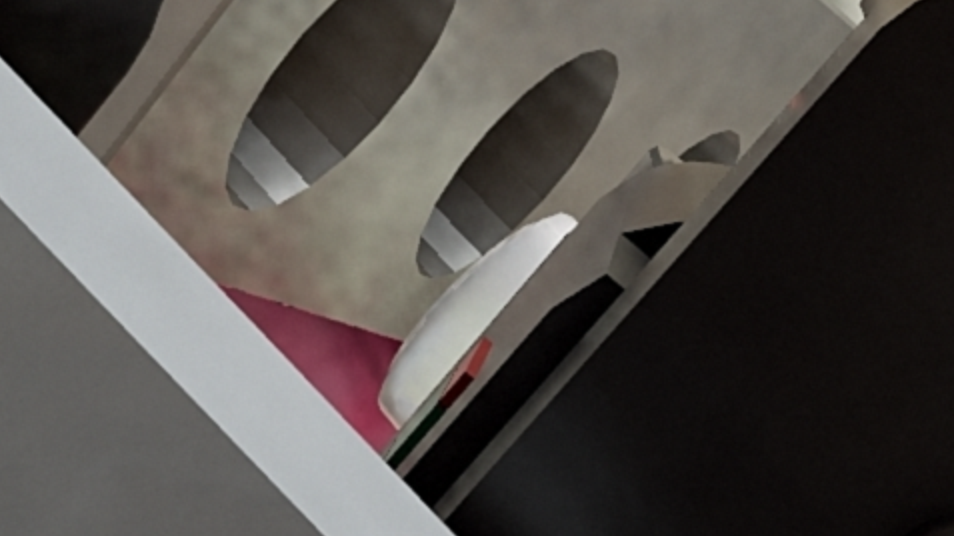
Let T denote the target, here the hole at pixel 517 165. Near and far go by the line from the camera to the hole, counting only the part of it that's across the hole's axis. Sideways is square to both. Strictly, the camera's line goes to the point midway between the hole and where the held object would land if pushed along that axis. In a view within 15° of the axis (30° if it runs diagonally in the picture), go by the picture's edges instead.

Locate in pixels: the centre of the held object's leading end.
[466, 303]
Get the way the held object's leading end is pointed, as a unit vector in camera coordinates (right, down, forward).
[-0.63, -0.68, 0.37]
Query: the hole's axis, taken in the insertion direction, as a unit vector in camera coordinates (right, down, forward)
[-0.60, -0.61, 0.52]
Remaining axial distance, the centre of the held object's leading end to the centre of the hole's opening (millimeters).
3.3 mm
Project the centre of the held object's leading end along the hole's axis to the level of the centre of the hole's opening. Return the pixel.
[445, 280]
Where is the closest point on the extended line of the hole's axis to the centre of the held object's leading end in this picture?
[539, 187]
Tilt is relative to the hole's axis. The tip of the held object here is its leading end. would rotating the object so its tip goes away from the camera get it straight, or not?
yes
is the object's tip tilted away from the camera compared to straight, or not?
no
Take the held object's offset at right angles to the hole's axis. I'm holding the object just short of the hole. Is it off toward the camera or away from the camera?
It's off away from the camera.
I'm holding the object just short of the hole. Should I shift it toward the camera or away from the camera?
I should shift it toward the camera.
